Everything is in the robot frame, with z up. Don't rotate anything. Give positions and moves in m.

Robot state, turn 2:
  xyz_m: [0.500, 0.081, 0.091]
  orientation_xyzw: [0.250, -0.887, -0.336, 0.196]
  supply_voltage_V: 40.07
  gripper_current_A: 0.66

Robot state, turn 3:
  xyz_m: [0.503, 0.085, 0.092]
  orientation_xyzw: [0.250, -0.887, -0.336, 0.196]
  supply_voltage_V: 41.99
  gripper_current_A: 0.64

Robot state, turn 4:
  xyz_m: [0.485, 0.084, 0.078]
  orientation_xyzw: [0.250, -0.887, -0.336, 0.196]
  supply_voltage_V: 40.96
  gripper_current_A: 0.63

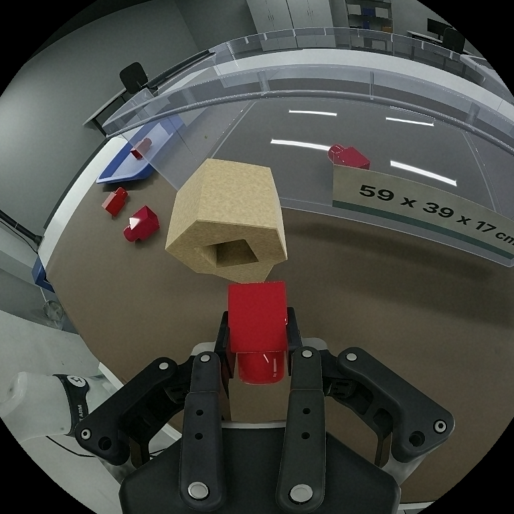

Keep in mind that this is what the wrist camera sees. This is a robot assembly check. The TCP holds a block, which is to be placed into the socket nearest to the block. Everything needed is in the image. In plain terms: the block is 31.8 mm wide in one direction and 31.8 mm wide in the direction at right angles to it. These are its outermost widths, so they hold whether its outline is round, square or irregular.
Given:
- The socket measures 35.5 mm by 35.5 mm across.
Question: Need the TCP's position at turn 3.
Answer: [0.503, 0.085, 0.092]
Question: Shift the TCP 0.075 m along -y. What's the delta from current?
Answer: [0.000, -0.075, 0.000]
